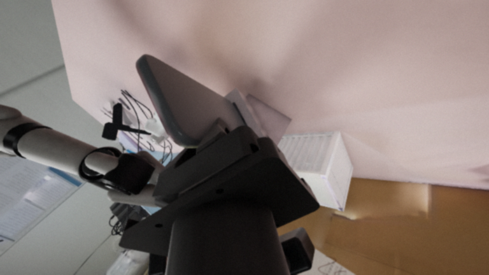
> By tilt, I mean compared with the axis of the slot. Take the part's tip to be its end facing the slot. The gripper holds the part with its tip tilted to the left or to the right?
The tip is tilted to the left.
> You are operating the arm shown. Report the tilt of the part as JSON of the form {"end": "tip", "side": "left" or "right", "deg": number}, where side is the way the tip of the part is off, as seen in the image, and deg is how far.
{"end": "tip", "side": "left", "deg": 4}
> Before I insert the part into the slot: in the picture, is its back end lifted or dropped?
Dropped
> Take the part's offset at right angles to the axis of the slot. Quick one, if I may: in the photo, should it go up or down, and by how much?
Up, 2.7 mm
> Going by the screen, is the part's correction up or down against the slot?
The correction is up on the screen.
